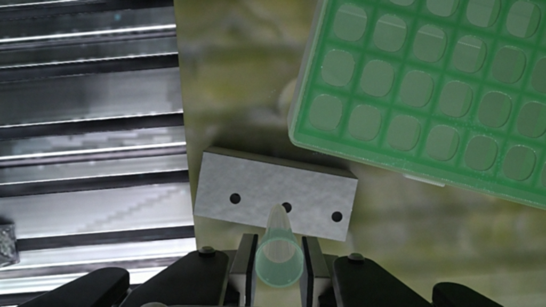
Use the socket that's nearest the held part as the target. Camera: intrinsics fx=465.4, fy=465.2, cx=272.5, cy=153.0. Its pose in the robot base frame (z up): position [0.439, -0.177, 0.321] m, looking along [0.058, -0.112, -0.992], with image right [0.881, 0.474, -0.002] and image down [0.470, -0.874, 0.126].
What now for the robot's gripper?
Swing the held part's back end 7° toward the bottom of the picture, pivoting on its leading end. Move the held part 5.3 mm to the right and 3.9 mm toward the bottom of the picture. Then slide it straight in.

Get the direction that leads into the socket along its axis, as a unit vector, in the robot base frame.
[0.00, 0.00, -1.00]

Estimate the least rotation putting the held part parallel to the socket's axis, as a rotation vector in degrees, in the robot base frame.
[6, 4, 0]
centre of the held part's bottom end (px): [278, 204]
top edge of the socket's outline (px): [286, 202]
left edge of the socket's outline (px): [280, 207]
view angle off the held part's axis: 7°
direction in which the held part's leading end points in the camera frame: [0.01, 0.00, 1.00]
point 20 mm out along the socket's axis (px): [287, 215]

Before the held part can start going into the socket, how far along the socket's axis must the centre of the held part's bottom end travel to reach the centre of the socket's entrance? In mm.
Can't tell exactly from nearly end-on: roughly 0 to 16 mm. A side view would settle it.
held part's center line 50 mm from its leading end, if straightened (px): [278, 227]
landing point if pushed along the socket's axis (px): [277, 201]
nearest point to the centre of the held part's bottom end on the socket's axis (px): [286, 210]
